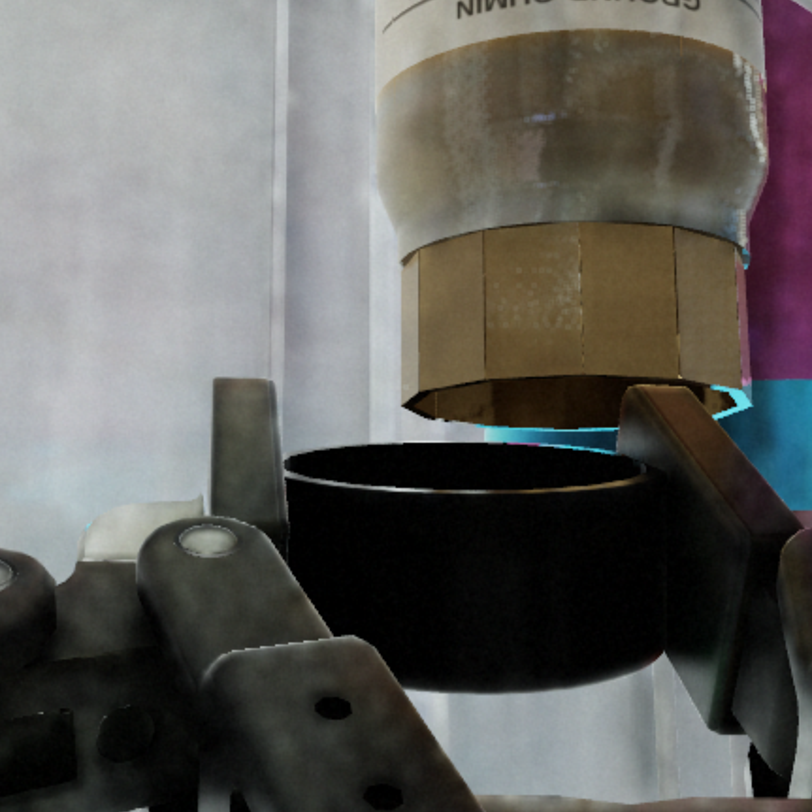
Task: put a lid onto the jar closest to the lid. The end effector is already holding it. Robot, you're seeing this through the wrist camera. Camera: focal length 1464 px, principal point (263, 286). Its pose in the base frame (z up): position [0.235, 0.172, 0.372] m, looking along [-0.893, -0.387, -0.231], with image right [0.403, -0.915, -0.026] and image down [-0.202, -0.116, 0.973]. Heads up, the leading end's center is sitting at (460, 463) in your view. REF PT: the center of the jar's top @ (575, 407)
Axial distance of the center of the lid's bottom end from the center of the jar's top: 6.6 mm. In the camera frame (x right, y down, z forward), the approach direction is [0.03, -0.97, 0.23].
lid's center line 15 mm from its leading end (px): (461, 600)
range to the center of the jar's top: 16.6 cm
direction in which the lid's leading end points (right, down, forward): [-0.01, -1.00, -0.01]
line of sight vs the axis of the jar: 81°
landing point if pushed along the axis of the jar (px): (460, 403)
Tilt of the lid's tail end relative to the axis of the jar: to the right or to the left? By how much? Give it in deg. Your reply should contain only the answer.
left, 1°
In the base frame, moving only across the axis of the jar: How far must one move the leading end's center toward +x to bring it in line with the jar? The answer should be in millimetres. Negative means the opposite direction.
4.5
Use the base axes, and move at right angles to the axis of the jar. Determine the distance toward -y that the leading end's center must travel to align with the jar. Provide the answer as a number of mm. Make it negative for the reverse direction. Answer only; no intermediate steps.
12.0
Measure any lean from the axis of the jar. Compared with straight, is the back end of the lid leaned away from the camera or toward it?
Away from the camera
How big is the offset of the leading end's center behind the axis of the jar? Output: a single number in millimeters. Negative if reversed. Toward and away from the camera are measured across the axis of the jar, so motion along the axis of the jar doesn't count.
-2.8
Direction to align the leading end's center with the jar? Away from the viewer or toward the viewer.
away
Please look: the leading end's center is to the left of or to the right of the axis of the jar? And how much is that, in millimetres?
left, 12.5 mm
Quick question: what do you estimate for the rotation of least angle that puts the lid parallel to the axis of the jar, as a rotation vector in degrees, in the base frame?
[-7, 12, 0]
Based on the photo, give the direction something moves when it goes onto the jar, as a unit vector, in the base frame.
[0.00, 0.00, -1.00]
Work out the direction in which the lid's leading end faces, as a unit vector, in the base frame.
[0.21, 0.13, -0.97]
